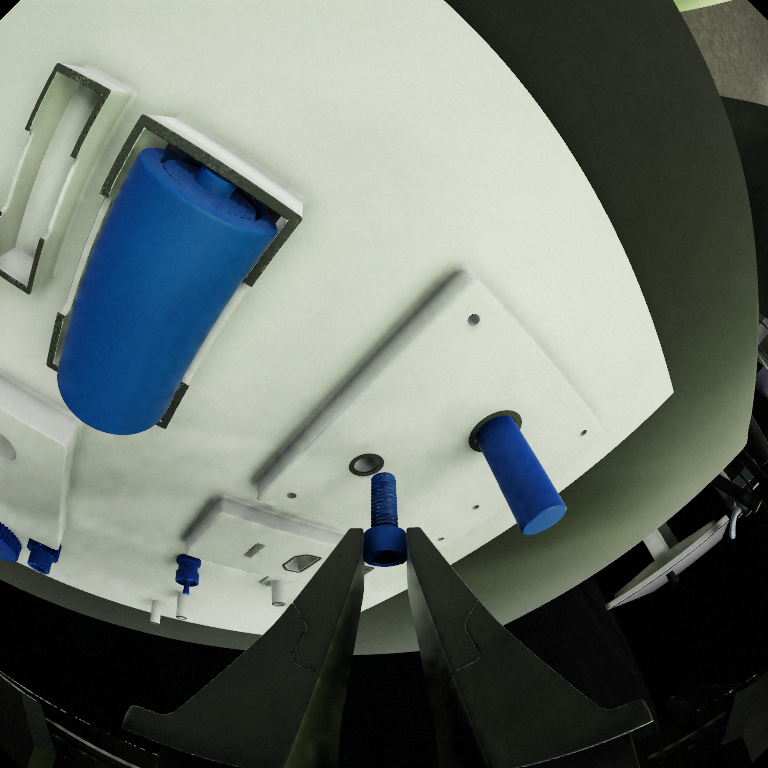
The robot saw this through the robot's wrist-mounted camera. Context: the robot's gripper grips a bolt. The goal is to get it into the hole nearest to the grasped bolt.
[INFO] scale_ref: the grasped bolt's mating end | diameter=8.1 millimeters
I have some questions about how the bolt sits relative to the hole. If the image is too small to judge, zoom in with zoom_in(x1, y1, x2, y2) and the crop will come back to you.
zoom_in(310, 420, 470, 580)
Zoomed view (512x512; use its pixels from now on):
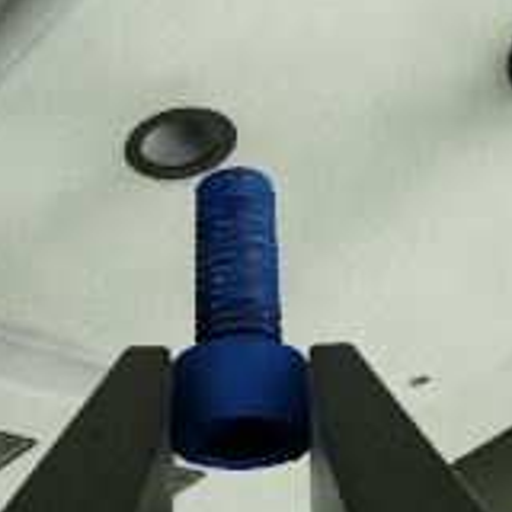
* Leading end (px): [235, 190]
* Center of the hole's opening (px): [180, 145]
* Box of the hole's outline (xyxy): [142, 119, 219, 169]
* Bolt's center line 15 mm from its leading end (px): [238, 317]
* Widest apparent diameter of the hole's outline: 79 px
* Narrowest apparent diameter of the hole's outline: 49 px
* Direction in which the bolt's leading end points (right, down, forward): [-0.02, -0.63, 0.78]
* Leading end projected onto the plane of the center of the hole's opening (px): [214, 108]
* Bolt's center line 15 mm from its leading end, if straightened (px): [267, 314]
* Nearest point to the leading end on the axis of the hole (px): [198, 226]

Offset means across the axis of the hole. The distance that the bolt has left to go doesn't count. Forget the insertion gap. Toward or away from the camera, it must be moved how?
Away from the camera

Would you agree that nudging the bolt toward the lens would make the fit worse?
Yes

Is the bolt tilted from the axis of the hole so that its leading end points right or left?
Right

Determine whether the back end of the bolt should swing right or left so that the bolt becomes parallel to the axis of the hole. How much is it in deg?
10.3° right
